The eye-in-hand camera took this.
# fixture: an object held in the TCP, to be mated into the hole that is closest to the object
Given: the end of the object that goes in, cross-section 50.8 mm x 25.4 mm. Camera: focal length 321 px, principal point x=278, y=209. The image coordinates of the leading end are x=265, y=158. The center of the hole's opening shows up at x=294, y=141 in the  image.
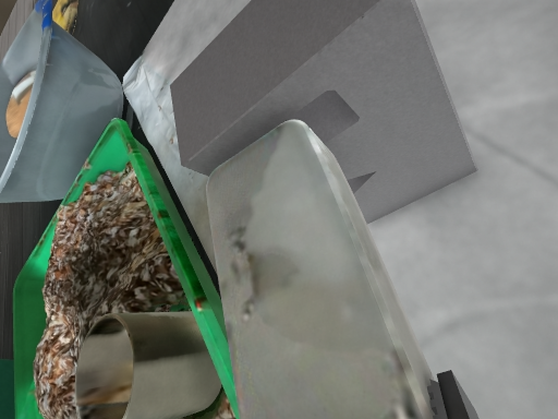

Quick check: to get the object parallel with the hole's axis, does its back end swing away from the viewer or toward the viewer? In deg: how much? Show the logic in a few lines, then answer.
If it were straight, the object would be seen about 55° from end-on
It's seen about 50° from end-on
Its back end leans 55 - 50 = 5° toward the viewer, so its leading end points away from the viewer
Answer: 5 degrees away
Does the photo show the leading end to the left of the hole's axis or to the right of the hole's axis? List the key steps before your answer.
Leading end at x=265, y=158, hole at x=294, y=141
Gap along the axis ≈ 4.7 mm
Pushed straight in, it lands at x=262, y=150
Its miss has a component of 33.2 px to the left
Scale that way ≈ 2.38 px/mm
Offset = 33.2 / 2.38 = 13.9 mm
Answer: Left
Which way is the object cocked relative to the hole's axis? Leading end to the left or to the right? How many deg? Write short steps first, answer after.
Leading end at x=265, y=158
50 mm back along its center line: x=296, y=270
If it were straight, that would be at x=298, y=273
The difference has a component of 0.2 px to the left
At about 2.93 px/mm, that's 0.2 / 2.93 = 0.1 mm
Its back end leans asin(0.1 / 50) = 0° that way
Answer: 0 degrees
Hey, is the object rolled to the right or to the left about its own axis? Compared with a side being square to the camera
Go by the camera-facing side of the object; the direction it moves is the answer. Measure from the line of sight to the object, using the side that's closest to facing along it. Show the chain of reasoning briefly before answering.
Across its leading end, its midline runs from x=228, y=182 to x=306, y=132
Square to the camera, that would run from x=218, y=171 to x=312, y=145
So it's rolled about 25° to the left
Answer: Left
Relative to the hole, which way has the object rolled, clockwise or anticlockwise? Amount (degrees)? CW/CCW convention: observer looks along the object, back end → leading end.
6 degrees clockwise
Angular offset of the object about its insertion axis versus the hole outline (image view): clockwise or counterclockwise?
clockwise
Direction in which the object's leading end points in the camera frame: [-0.23, -0.83, 0.51]
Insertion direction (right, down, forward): [-0.25, -0.86, 0.44]
